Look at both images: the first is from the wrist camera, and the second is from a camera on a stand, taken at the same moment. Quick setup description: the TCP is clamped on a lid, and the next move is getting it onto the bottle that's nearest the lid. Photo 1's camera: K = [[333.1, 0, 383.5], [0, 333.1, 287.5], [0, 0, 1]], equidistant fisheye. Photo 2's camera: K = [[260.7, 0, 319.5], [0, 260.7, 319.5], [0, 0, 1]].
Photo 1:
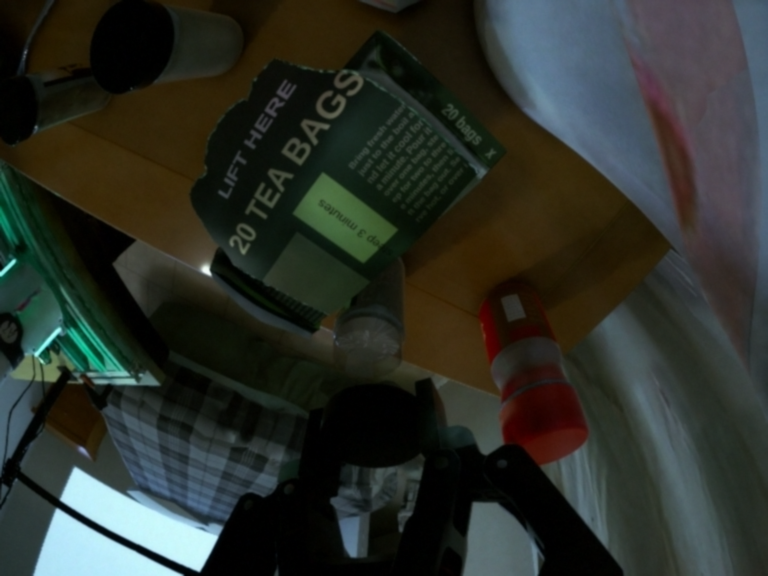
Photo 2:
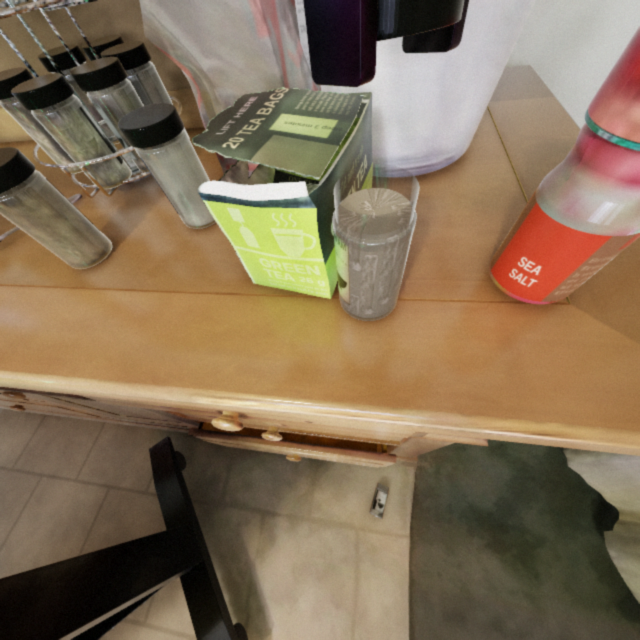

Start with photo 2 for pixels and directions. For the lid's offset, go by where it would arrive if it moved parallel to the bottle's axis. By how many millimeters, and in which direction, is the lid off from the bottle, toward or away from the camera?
13.4 mm away from the camera
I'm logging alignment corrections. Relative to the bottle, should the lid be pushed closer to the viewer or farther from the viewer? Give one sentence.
It should be pushed closer to the viewer.
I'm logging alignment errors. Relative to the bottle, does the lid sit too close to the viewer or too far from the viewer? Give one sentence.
It sits too far from the viewer.
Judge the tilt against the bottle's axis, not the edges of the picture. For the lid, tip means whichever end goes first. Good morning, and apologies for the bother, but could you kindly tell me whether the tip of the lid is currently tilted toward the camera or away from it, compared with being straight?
Toward
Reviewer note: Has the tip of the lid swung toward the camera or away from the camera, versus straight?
The tip has swung 8.1° toward the camera.
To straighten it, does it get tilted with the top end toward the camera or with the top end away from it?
Top toward
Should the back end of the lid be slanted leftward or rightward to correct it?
It should be slanted rightward.
